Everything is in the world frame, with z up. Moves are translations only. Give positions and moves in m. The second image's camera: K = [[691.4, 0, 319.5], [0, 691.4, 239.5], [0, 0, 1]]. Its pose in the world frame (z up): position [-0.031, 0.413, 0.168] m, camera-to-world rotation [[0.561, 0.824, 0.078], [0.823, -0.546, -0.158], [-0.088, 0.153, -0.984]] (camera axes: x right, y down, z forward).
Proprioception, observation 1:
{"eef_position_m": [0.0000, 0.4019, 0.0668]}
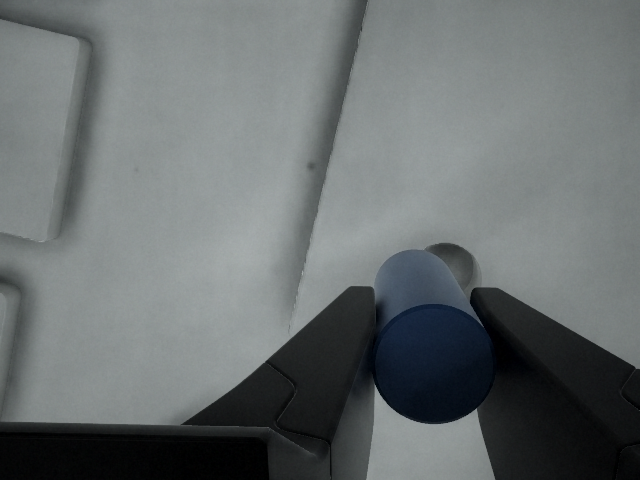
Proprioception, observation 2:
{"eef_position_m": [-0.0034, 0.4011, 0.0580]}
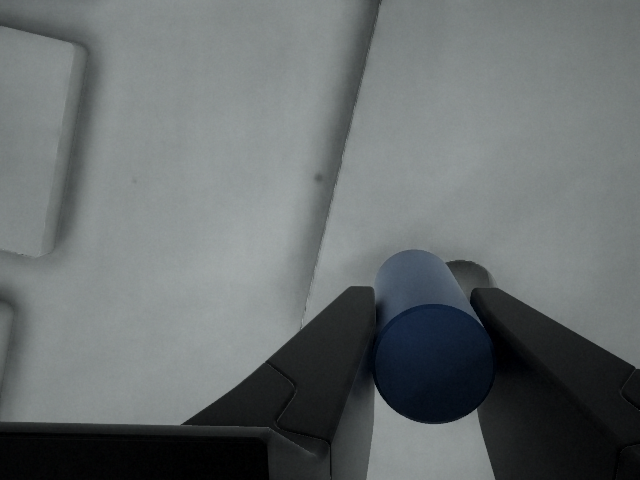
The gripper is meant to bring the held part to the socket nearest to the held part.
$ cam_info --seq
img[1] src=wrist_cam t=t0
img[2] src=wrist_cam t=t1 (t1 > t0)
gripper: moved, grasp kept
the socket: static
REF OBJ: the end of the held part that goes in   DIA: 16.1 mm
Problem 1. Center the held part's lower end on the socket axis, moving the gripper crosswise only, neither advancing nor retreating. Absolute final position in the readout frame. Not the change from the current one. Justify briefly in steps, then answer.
Now at [-0.0034, 0.4011, 0.0580]
Move by [0.0099, 0.0060, 0.0000]
x: -0.0034 + 0.0099 = 0.0065
y: 0.4011 + 0.0060 = 0.4071
z: 0.0580 + 0.0000 = 0.0580
Final answer: [0.0065, 0.4071, 0.0580]
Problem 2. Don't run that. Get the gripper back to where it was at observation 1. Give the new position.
[0.0000, 0.4019, 0.0668]
